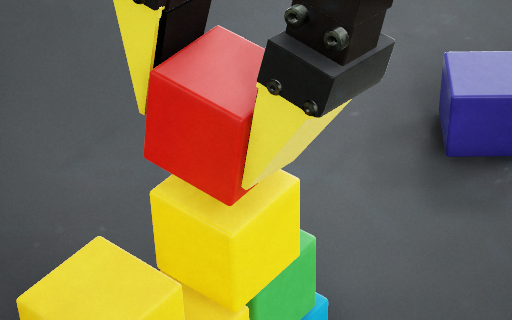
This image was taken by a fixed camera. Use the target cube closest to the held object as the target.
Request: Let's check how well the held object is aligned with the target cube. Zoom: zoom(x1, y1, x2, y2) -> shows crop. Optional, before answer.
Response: zoom(100, 10, 350, 260)
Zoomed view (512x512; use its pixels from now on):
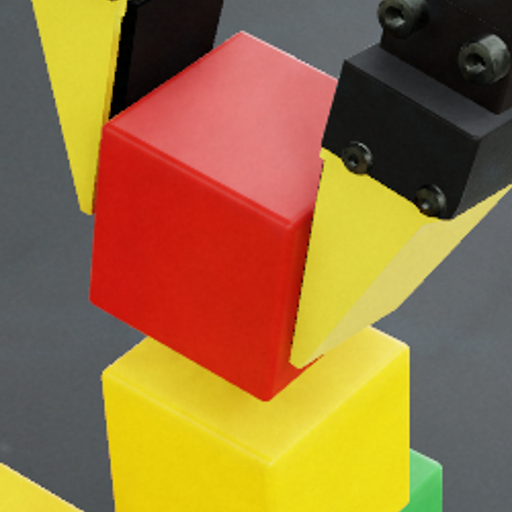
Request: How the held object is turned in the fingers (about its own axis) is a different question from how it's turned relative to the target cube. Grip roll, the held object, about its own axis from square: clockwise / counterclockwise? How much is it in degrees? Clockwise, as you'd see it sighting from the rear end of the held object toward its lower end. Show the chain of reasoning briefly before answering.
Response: Across its lower end, its midline runs from [154, 251] to [333, 351]
Square in the fingers, that would run from [157, 249] to [331, 353]
So it's rolled about 2° counterclockwise
=> 2 degrees counterclockwise
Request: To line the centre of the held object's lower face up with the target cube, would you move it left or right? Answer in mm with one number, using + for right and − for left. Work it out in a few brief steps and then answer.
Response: Lower end at [242, 300], target cube at [255, 357]
Gap along the axis ≈ 5.5 mm
Pushed straight on, it lands at [244, 331]
Its miss has a component of 10.0 px left
Scale that way ≈ 7.43 px/mm
Offset = 10.0 / 7.43 = 1.3 mm
=> 1.3
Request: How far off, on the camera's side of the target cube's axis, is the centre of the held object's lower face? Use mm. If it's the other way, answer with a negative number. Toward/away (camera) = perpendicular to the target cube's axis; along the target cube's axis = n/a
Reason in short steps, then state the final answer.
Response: Lower end at [242, 300], target cube at [255, 357]
Gap along the axis ≈ 5.5 mm
Pushed straight on, it lands at [244, 331]
Its miss has a component of 26.2 px farther from the camera
Scale that way ≈ 4.86 px/mm
Offset = 26.2 / 4.86 = 5.4 mm
=> -5.4
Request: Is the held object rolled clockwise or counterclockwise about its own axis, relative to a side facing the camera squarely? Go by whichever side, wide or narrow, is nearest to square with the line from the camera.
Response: Clockwise
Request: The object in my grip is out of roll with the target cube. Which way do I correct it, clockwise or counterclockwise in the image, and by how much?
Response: Clockwise, by 4°.
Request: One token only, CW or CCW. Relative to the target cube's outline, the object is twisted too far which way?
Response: CCW
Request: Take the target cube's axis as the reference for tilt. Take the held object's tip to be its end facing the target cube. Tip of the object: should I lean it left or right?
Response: Right.
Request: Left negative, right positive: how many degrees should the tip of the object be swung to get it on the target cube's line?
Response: 8°
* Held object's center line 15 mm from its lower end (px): [253, 213]
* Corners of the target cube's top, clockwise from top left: [95, 370], [243, 257], [414, 343], [269, 466]
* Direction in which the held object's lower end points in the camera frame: [-0.11, 0.76, 0.64]
